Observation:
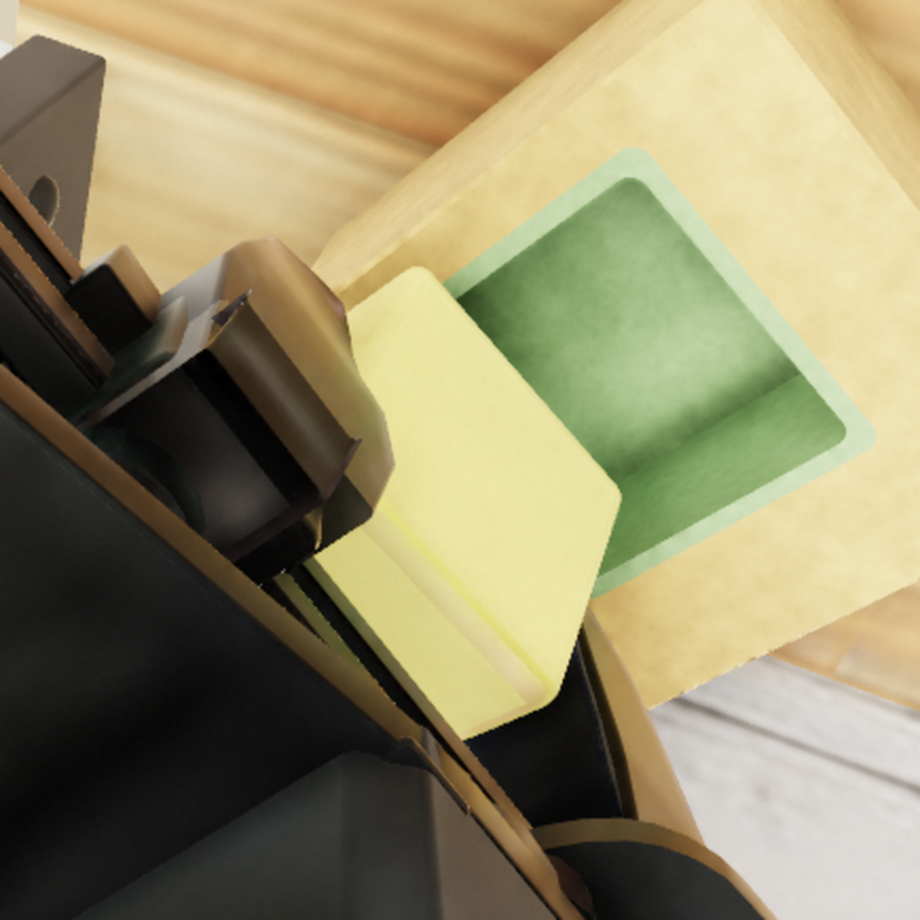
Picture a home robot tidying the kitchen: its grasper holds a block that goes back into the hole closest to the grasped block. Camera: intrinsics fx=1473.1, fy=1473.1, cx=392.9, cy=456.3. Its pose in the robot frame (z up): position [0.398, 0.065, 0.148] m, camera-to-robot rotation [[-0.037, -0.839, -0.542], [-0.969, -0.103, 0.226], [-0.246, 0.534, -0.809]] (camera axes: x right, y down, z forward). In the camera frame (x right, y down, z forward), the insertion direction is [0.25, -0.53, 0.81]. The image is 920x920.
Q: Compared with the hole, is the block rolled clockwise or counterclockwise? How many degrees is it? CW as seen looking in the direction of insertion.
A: 1 degree clockwise

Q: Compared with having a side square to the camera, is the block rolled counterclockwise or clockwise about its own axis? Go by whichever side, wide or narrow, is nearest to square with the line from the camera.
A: Clockwise

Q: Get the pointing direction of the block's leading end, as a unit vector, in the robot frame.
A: [0.04, -0.07, -1.00]

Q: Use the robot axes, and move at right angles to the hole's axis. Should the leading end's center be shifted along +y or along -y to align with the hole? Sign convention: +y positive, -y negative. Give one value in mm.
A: -17.9

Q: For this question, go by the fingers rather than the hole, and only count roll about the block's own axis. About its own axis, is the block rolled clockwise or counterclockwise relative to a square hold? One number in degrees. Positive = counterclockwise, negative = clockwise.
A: 6

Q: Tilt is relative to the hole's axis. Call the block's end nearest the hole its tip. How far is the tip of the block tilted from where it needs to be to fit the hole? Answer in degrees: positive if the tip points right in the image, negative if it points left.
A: +3°

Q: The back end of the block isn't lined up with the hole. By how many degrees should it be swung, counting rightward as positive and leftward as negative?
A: +3°

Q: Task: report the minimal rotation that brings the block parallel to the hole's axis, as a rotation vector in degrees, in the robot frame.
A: [4, 2, 0]

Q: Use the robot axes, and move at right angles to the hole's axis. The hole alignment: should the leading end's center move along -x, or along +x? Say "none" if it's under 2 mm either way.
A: +x

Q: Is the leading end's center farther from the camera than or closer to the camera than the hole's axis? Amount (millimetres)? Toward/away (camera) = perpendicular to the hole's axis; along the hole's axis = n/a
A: 11.1 mm farther

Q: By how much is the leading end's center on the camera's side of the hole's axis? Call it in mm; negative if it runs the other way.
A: -11.1

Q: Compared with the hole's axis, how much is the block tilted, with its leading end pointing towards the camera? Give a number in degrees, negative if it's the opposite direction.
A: 3

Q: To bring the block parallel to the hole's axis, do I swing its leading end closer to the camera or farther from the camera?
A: Farther

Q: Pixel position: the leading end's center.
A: [421, 441]

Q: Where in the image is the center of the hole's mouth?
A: [608, 395]

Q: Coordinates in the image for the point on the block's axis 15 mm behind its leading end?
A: [372, 533]

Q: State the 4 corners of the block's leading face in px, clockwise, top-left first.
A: [225, 396], [424, 253], [630, 490], [418, 600]

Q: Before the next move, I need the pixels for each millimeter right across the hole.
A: 10.7

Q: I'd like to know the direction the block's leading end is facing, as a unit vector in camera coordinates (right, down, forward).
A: [0.31, -0.56, 0.77]

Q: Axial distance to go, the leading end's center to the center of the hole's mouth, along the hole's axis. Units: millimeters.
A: 1.5 mm

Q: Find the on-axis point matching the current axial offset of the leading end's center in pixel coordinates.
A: [606, 403]

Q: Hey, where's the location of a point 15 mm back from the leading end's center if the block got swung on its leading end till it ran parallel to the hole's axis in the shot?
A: [382, 529]

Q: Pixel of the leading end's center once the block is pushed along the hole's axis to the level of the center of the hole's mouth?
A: [424, 433]
